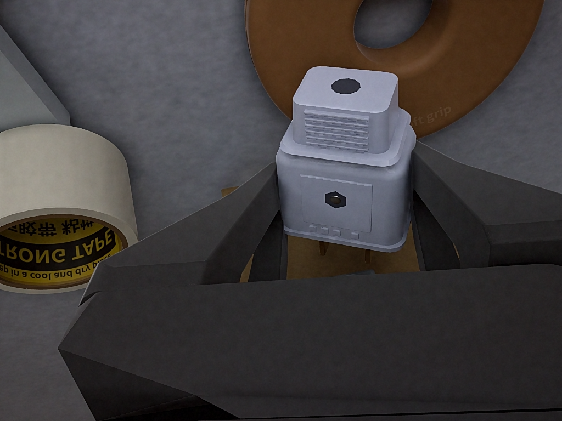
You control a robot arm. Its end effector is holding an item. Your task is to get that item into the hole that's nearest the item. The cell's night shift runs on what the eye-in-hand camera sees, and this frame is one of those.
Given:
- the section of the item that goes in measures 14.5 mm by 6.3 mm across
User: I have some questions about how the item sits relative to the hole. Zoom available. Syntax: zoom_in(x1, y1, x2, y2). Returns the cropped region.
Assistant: zoom_in(220, 60, 480, 320)
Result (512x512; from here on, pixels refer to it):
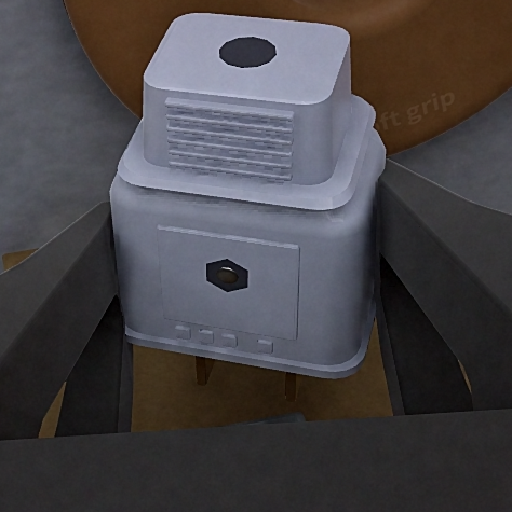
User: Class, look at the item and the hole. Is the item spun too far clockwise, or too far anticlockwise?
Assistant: clockwise
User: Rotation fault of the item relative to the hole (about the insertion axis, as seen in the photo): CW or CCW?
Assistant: CW
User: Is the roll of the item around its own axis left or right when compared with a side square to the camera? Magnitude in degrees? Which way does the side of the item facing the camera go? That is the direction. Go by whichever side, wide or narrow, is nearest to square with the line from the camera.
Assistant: left, 14 degrees
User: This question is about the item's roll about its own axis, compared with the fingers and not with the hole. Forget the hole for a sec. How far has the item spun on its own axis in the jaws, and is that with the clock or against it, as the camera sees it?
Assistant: 16 degrees with the clock
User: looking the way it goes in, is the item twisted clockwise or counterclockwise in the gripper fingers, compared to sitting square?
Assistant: clockwise
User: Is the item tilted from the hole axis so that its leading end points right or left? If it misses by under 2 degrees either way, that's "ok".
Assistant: ok
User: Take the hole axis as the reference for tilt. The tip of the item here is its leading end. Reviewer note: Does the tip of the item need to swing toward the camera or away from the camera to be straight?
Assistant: The tip needs to swing 2° toward the camera.
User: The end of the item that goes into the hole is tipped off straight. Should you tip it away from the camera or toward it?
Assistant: toward
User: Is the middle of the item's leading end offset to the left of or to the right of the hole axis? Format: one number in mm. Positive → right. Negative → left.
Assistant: 0.2
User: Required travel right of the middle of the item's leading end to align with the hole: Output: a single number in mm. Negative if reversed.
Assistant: -0.2
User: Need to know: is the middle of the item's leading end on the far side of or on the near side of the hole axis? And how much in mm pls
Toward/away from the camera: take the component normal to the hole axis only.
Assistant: far side, 3.2 mm
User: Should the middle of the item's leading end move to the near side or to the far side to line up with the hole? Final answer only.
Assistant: near side
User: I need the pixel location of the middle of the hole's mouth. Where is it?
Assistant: (247, 448)
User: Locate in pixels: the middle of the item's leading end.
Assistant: (250, 379)
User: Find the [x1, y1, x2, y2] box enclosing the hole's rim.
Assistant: [183, 415, 314, 483]
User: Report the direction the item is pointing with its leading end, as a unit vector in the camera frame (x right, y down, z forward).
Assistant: [0.08, 0.72, 0.68]
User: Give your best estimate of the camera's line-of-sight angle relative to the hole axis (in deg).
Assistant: 40 degrees
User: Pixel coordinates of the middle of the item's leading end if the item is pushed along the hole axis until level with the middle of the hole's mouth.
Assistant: (249, 432)
